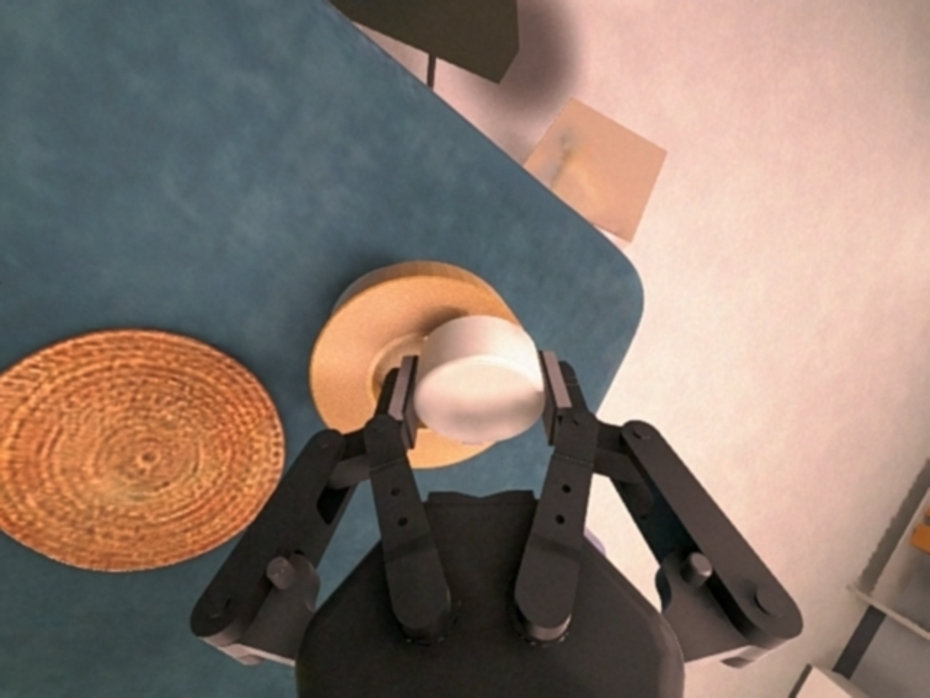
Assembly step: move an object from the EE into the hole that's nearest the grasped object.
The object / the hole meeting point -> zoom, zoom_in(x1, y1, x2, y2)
zoom_in(300, 160, 650, 510)
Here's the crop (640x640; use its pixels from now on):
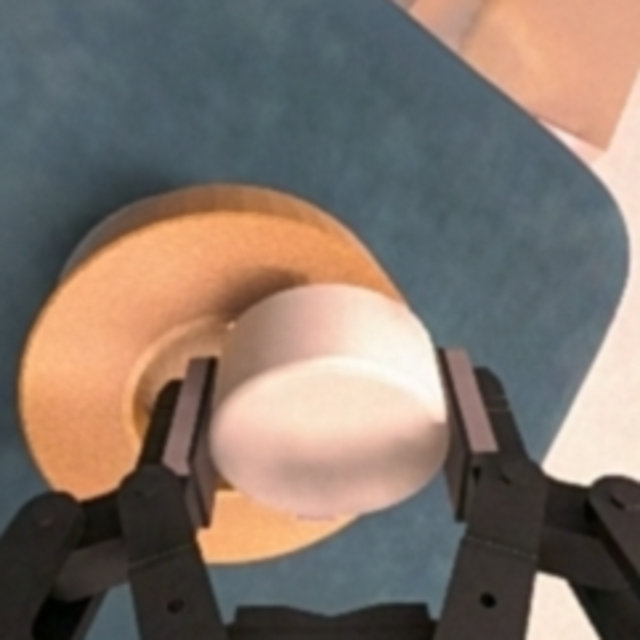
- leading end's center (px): [326, 369]
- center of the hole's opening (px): [232, 412]
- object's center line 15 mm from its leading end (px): [327, 413]
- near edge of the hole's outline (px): [211, 325]
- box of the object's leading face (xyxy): [220, 283, 433, 438]
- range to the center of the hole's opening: 18.3 cm
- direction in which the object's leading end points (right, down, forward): [0.01, -0.67, 0.75]
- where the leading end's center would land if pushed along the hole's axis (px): [317, 344]

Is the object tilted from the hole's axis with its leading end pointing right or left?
right

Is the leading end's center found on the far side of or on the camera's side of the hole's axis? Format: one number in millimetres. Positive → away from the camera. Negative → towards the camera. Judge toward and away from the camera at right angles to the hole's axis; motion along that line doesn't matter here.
-15.9

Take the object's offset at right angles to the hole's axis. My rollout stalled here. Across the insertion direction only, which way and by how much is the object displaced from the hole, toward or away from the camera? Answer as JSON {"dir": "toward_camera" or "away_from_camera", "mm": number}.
{"dir": "toward_camera", "mm": 15.9}

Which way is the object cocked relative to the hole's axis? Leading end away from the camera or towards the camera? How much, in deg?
15° towards

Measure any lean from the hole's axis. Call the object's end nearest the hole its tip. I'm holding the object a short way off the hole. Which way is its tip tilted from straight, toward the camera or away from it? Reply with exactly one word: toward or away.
toward
